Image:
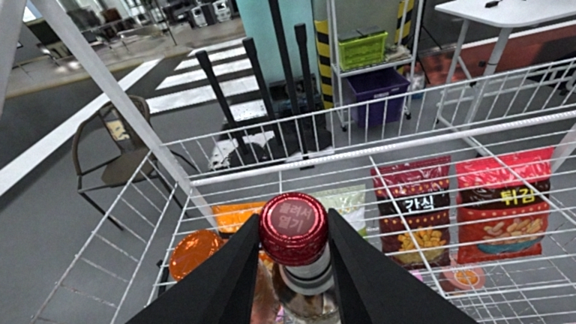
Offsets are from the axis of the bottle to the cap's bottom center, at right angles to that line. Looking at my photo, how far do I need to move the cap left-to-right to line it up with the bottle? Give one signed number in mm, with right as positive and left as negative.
+3 mm

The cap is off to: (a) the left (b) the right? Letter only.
a

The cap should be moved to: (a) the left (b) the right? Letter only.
b

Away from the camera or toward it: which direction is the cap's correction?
Away from the camera.

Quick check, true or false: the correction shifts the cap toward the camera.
False

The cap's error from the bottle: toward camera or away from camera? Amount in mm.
Toward camera, 5 mm.

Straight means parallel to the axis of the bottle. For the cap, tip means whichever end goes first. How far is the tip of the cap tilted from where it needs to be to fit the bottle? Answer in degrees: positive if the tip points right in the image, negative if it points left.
-9°

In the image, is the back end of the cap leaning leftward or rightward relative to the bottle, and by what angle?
Rightward, 9°

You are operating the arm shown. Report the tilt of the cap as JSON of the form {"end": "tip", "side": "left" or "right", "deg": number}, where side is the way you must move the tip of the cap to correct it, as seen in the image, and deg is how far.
{"end": "tip", "side": "right", "deg": 9}
